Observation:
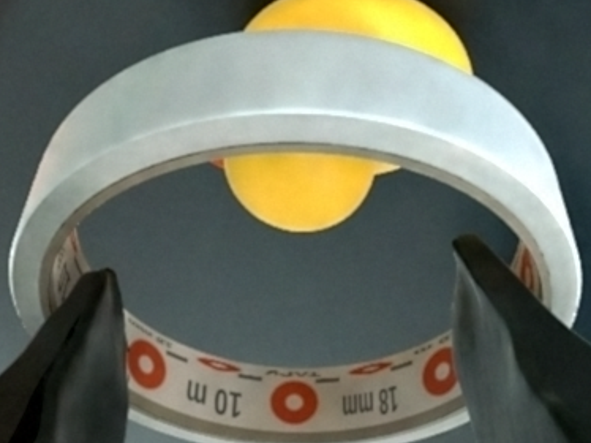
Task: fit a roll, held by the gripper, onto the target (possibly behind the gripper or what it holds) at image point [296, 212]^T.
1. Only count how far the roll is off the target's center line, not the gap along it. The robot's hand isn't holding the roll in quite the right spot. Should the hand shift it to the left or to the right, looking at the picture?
It should shift it to the left.
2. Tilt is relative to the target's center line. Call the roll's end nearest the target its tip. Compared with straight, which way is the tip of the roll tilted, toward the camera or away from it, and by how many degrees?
Away from the camera, 5°
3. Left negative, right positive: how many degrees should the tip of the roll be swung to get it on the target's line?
3°
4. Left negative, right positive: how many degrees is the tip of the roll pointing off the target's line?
-3°
